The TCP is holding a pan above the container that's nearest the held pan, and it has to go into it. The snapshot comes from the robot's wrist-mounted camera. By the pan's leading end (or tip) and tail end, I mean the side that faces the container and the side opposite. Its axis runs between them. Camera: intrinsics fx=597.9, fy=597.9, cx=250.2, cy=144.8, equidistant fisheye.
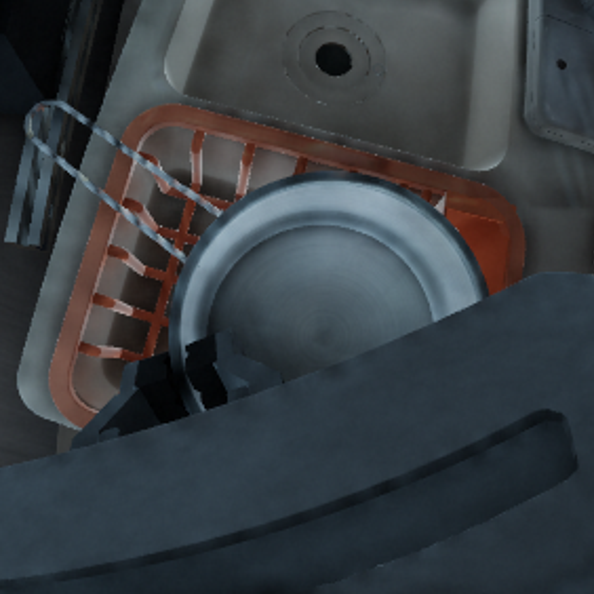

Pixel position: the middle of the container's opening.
(306, 306)
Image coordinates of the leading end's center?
(323, 336)
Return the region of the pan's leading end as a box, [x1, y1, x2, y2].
[195, 215, 443, 461]
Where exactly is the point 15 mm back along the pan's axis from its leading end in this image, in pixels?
(331, 333)
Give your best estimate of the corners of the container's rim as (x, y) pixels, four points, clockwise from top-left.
(147, 111), (516, 206), (465, 491), (59, 402)
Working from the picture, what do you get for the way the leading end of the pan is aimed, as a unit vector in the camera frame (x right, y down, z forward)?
[-0.04, 0.37, 0.93]
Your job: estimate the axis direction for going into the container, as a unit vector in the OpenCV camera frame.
[-0.05, 0.33, 0.94]
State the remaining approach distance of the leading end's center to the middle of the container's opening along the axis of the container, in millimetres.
Hard to tell from nearly end-on: roughly 0 to 20 mm. A side view would settle it.
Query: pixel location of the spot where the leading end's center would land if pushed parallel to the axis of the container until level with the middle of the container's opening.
(320, 337)
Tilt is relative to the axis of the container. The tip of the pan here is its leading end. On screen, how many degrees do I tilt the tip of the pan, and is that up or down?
3°, up
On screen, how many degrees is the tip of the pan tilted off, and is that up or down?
3°, down
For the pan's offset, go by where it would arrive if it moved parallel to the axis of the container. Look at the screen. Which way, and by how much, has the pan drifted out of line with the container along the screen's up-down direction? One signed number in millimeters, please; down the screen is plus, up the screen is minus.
+10.8 mm
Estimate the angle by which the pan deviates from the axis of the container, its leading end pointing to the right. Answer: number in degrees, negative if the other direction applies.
1
